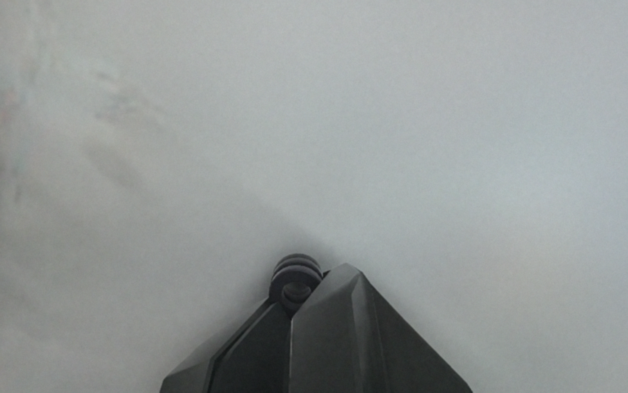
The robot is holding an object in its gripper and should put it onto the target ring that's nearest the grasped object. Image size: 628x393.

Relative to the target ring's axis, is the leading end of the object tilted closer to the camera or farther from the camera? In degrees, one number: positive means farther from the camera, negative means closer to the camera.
-3
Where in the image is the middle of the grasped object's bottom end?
(297, 290)
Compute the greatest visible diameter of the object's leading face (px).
55
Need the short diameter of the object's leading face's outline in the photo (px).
51
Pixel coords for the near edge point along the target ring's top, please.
(299, 260)
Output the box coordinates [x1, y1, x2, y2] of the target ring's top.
[270, 260, 324, 311]
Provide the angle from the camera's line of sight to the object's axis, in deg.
25
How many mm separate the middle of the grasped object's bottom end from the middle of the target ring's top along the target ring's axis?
2 mm
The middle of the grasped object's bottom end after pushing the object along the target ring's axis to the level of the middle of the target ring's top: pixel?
(297, 286)
